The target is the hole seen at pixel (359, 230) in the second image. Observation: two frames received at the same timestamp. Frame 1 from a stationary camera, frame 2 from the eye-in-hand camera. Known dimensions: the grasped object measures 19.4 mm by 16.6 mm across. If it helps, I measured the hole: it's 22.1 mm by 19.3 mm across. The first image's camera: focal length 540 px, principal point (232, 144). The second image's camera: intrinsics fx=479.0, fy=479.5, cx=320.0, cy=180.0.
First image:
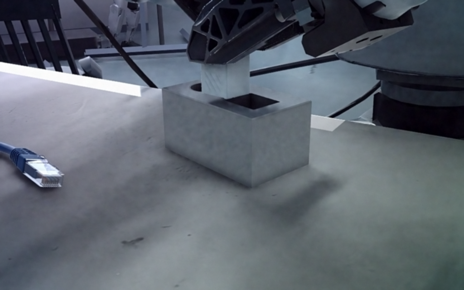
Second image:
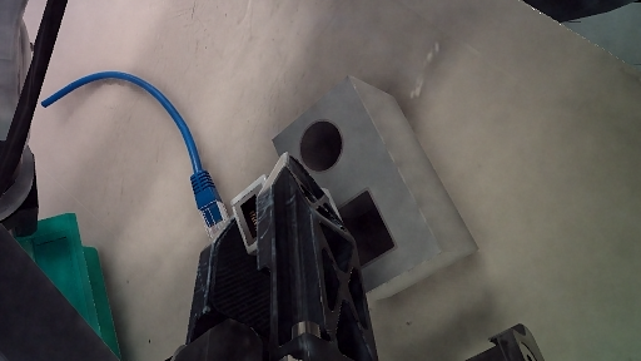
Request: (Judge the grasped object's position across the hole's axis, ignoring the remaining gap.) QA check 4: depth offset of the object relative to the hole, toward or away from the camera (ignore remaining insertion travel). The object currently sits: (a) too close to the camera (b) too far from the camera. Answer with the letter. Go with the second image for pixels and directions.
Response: b
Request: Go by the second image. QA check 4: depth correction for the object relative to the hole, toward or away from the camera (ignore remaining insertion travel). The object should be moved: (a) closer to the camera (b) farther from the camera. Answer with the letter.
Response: a
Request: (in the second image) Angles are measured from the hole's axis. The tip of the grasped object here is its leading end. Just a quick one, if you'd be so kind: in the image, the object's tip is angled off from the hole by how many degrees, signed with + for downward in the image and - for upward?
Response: +4°
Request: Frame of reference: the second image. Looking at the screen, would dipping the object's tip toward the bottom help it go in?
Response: No
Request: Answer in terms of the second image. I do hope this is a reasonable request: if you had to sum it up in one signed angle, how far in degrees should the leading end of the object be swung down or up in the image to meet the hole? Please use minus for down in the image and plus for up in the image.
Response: +4°
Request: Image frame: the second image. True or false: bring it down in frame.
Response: True
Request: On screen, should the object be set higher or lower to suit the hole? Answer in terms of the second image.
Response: lower
